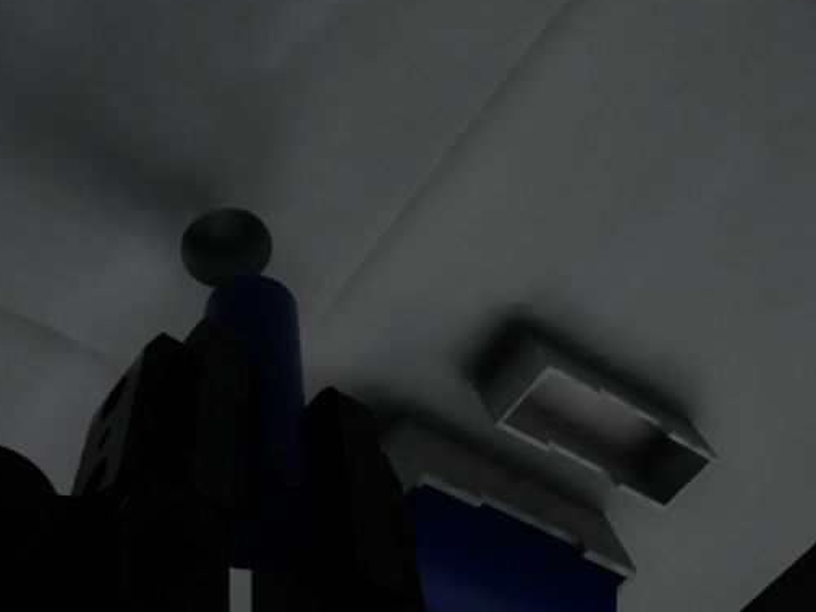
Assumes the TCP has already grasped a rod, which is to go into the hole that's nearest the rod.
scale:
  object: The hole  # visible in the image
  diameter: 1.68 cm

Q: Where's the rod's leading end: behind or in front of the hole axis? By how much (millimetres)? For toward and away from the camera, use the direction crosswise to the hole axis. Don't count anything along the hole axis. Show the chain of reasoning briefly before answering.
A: Leading end at (251, 313), hole at (226, 248)
Gap along the axis ≈ 16.4 mm
Pushed straight in, it lands at (242, 265)
Its miss has a component of 19.3 px away from the viewer
Scale that way ≈ 4.67 px/mm
Offset = 19.3 / 4.67 = 4.1 mm
=> 4.1 mm behind
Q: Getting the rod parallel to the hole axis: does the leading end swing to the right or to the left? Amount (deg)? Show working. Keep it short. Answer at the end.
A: Leading end at (251, 313)
30 mm back along its center line: (250, 426)
If it were straight, that would be at (271, 426)
The difference has a component of 20.7 px to the left
At about 6.96 px/mm, that's 20.7 / 6.96 = 3.0 mm
Its back end leans asin(3.0 / 30) = 6° that way, so its leading end points to the right
=> 6° left
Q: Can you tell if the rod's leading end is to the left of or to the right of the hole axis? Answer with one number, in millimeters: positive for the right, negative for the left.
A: 2.5
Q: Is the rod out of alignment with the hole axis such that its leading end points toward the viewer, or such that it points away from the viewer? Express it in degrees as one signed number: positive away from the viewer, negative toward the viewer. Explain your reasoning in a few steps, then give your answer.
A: Leading end at (251, 313)
30 mm back along its center line: (250, 426)
If it were straight, that would be at (271, 426)
The difference has a component of 2.7 px toward the viewer
At about 5.44 px/mm, that's 2.7 / 5.44 = 0.5 mm
Its back end leans asin(0.5 / 30) = 1° that way, so its leading end points away from the viewer
=> 1
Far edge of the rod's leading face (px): (257, 351)
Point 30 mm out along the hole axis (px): (240, 341)
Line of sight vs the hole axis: 29°
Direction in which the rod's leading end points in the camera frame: [-0.03, -0.45, 0.89]
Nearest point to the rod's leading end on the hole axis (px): (233, 295)
